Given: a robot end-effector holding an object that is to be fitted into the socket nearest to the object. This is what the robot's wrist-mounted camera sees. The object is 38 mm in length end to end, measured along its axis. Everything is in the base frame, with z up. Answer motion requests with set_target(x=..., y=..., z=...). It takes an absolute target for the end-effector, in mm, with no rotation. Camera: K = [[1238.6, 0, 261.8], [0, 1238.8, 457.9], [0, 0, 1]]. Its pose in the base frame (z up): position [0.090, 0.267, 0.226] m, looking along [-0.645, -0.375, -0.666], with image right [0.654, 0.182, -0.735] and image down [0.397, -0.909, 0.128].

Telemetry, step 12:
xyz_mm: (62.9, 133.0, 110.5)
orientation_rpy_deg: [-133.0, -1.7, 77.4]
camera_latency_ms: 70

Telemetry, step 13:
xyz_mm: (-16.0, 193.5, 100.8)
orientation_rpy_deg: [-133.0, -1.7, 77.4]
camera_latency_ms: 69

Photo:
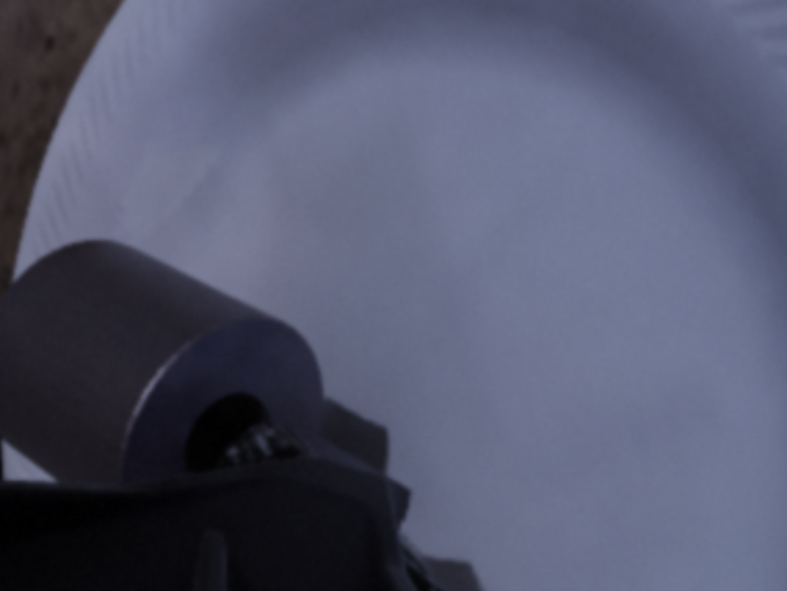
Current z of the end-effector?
100.8 mm
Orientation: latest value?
[-133.0, -1.7, 77.4]
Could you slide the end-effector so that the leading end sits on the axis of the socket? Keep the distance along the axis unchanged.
set_target(x=-16.0, y=193.7, z=100.6)
